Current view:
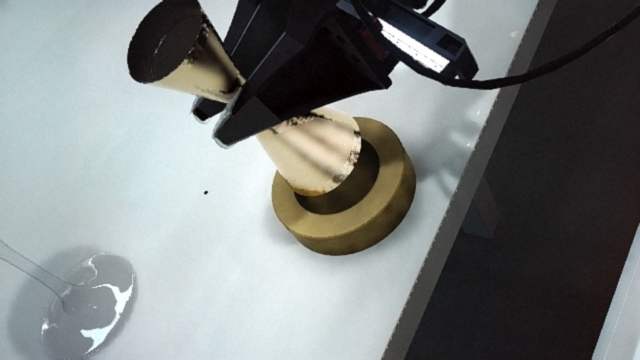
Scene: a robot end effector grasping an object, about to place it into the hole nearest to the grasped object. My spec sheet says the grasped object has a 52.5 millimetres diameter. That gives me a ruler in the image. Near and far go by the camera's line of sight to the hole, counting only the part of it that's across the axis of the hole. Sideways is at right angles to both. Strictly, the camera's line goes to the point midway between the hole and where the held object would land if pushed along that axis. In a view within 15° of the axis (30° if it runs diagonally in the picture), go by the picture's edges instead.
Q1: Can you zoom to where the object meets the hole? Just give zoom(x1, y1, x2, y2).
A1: zoom(150, 0, 500, 350)
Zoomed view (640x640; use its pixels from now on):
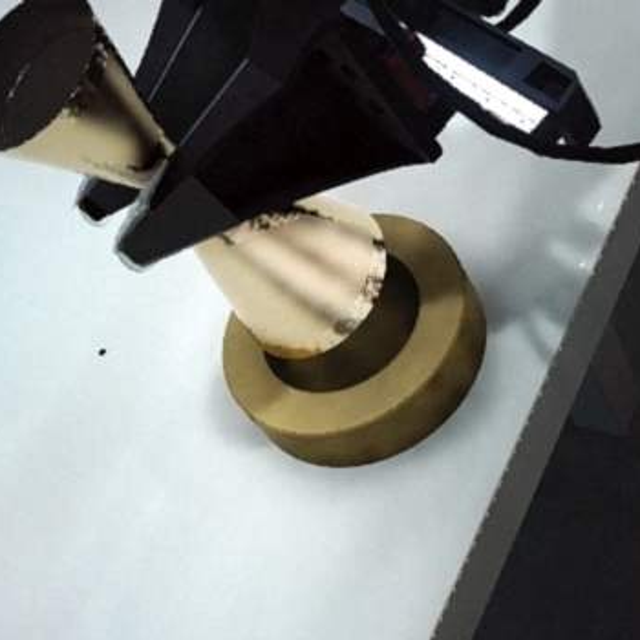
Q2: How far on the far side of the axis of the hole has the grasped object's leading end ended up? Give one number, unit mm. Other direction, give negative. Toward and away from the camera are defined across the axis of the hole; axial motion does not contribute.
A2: +6.4
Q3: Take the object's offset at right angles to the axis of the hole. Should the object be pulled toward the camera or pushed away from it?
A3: pulled
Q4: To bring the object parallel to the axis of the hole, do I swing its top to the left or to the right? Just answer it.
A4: Right
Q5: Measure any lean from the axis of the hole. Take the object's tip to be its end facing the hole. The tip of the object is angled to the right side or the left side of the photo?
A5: It is angled to the right side.
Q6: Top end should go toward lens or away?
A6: away
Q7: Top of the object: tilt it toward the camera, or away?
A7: Away
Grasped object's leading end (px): (311, 278)
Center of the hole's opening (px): (339, 318)
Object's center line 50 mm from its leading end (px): (213, 206)
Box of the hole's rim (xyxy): [262, 248, 419, 392]
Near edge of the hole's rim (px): (378, 372)
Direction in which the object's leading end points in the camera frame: [0.54, 0.36, 0.76]
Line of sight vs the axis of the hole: 41.7°
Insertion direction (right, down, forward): [0.41, 0.53, 0.74]
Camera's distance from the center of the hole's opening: 39.0 cm
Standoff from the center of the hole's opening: 15.4 mm
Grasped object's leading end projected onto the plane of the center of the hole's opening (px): (331, 305)
